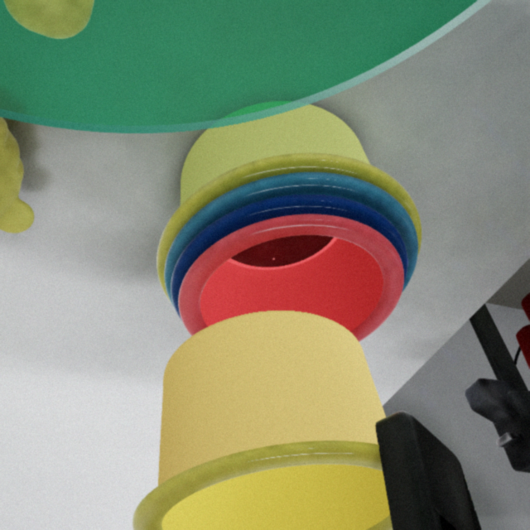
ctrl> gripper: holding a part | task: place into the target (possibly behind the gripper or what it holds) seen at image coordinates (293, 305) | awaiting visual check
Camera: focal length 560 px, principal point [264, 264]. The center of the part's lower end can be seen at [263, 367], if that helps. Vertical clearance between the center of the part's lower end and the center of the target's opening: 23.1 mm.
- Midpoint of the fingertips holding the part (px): [288, 476]
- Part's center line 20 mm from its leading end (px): [273, 436]
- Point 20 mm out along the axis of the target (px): [304, 360]
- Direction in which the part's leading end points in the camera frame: [-0.12, -0.71, 0.69]
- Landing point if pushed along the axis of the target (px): [254, 301]
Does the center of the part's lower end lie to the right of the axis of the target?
No
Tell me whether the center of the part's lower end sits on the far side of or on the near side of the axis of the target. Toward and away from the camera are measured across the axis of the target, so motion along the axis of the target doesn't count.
Near side
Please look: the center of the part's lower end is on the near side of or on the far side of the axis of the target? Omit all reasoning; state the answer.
Near side
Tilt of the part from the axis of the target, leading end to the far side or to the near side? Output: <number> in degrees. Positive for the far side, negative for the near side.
1
